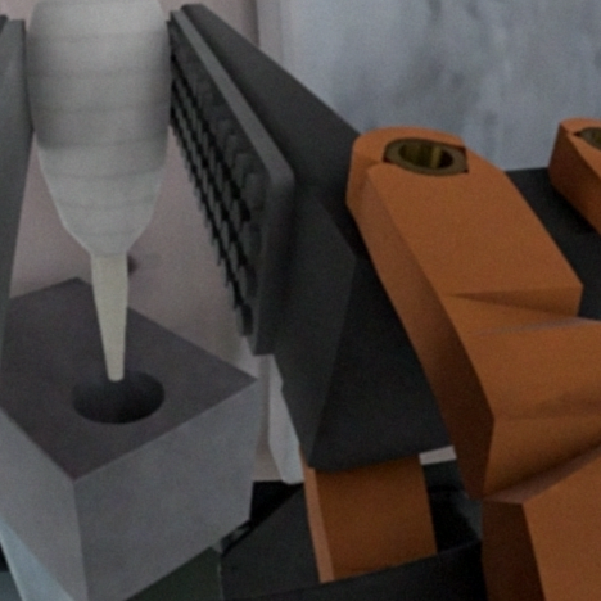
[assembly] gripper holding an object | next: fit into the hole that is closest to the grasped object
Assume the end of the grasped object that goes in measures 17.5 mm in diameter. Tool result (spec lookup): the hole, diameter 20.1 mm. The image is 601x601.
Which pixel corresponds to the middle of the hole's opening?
(117, 395)

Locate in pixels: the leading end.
(115, 376)

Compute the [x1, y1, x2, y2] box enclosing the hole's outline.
[70, 369, 164, 424]

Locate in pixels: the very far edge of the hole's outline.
(115, 368)

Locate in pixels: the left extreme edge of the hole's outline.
(69, 397)

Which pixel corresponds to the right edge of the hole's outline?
(165, 392)

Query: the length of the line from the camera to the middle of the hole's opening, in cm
13.5 cm

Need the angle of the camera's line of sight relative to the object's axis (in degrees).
56°

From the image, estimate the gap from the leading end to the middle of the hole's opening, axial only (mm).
6.8 mm

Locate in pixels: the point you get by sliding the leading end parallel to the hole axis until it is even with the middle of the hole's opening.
(117, 403)

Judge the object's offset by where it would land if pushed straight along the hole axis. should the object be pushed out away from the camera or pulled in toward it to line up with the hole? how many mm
pushed out away from the camera, 3.0 mm

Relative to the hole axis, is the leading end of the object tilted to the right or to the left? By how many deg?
0°
